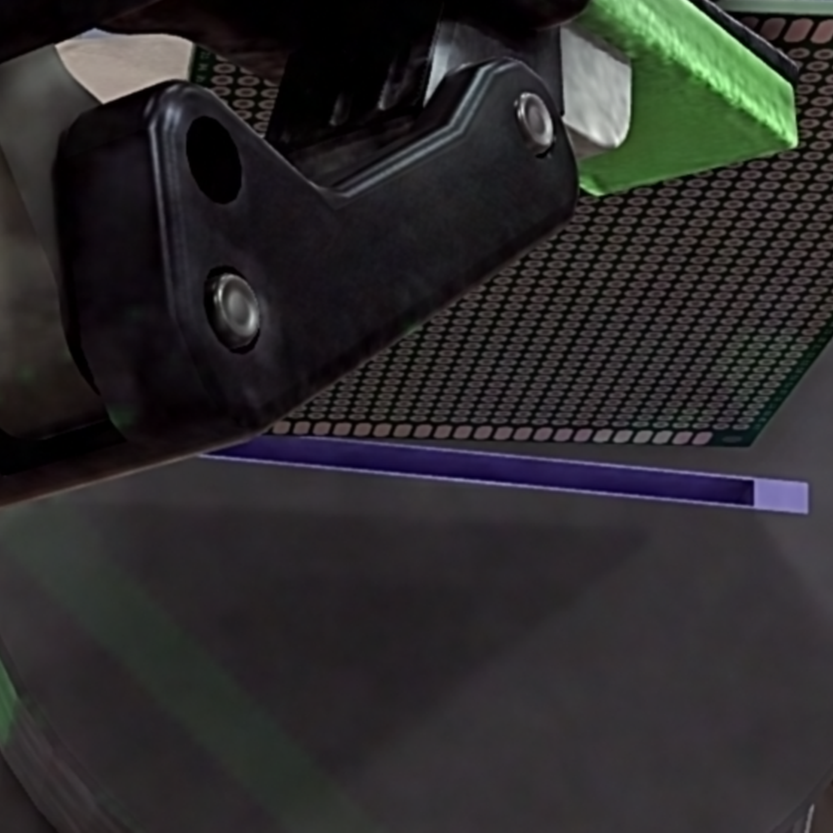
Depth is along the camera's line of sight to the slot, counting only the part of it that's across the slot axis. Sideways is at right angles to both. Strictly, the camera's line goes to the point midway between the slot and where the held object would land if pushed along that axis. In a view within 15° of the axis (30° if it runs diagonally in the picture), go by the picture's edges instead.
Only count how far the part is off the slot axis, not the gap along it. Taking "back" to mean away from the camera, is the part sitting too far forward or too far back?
too far forward
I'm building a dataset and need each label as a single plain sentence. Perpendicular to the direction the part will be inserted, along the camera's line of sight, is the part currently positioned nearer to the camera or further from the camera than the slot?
It is positioned nearer to the camera.
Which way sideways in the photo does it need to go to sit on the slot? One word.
right
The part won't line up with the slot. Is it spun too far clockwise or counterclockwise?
It's spun 4° too far counterclockwise.
